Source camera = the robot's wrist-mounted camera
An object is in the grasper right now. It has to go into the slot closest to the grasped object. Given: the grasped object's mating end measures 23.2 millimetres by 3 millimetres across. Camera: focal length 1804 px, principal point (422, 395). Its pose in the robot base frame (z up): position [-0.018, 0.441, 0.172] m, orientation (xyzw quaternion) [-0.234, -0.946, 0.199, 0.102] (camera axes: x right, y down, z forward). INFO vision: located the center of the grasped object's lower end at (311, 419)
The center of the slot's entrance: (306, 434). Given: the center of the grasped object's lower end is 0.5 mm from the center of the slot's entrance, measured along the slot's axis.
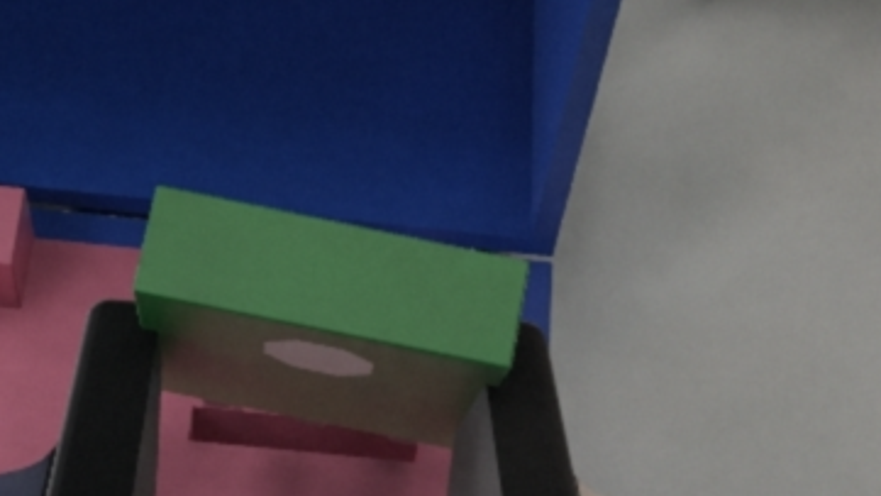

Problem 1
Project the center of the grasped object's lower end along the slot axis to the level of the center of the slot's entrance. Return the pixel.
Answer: (311, 421)
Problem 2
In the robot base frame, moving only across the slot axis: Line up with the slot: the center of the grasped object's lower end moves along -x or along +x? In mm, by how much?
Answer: +x, 1.2 mm
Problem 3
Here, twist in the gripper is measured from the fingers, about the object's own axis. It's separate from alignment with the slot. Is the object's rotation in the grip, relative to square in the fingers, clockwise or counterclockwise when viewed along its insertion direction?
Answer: Clockwise
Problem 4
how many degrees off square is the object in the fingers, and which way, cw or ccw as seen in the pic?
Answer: 7.8° cw
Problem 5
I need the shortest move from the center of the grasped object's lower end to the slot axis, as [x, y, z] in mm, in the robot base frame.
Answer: [1.2, 1.2, 0.0]
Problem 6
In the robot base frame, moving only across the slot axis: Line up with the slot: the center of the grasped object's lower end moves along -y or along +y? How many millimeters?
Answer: +y, 1.2 mm
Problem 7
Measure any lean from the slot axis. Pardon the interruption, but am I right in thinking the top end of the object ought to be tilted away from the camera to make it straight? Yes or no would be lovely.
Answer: Yes
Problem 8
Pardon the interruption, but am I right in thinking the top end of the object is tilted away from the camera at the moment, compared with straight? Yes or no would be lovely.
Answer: No
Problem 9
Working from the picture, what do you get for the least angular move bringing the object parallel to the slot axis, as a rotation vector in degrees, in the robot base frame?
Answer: [11, -6, 0]
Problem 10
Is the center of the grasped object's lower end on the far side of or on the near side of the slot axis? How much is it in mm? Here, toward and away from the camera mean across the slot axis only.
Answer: Far side, 1.6 mm
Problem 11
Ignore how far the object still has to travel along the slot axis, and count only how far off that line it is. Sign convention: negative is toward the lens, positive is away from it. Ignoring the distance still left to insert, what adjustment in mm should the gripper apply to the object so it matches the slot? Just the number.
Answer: -1.6
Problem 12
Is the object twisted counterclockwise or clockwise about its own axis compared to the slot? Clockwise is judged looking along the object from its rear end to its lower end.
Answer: Clockwise
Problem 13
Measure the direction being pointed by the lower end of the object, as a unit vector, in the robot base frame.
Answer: [-0.11, -0.18, -0.98]
